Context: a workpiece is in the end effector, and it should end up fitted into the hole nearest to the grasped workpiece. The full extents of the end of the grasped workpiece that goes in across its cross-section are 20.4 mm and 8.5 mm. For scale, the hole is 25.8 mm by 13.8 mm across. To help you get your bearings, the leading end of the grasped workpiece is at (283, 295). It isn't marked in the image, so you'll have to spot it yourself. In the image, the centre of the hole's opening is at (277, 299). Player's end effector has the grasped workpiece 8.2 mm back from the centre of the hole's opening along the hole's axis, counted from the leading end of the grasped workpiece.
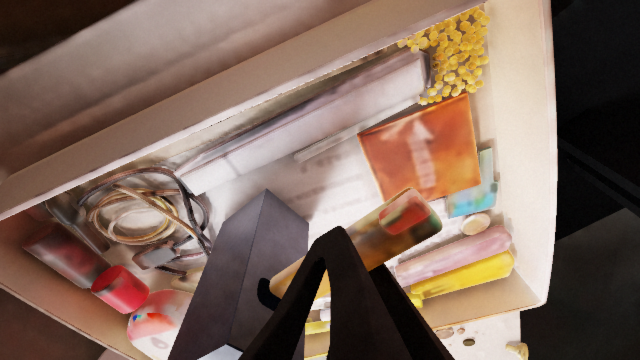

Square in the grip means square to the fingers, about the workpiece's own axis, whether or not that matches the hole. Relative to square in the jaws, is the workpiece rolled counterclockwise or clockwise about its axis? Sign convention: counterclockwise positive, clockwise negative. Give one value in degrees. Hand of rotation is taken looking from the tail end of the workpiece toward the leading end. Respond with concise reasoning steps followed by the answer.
Across its leading end, its midline runs from (267, 285) to (299, 304)
Square in the fingers, that would run from (267, 286) to (299, 304)
So it's rolled about 2° clockwise
So: -2
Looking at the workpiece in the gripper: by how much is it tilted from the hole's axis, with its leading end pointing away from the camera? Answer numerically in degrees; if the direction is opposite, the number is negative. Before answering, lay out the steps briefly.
Leading end at (283, 295)
50 mm back along its center line: (368, 244)
If it were straight, that would be at (372, 244)
The difference has a component of 3.4 px closer to the camera
At about 0.87 px/mm, that's 3.4 / 0.87 = 3.9 mm
Its tail end leans asin(3.9 / 50) = 4° that way, so its leading end points farther from the camera
So: 4
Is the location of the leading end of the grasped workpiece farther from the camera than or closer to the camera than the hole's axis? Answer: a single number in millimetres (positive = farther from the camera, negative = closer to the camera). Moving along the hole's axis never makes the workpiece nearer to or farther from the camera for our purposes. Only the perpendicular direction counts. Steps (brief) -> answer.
Leading end at (283, 295), hole at (277, 299)
Gap along the axis ≈ 8.2 mm
Pushed straight in, it lands at (271, 302)
Its miss has a component of 6.9 px closer to the camera
Scale that way ≈ 1.43 px/mm
Offset = 6.9 / 1.43 = 4.8 mm
So: -4.8
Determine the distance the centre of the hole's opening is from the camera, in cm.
15.2 cm
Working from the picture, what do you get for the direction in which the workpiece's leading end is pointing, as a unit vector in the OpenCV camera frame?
[-0.71, 0.57, 0.42]
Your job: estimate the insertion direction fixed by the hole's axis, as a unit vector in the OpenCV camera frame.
[-0.75, 0.55, 0.36]
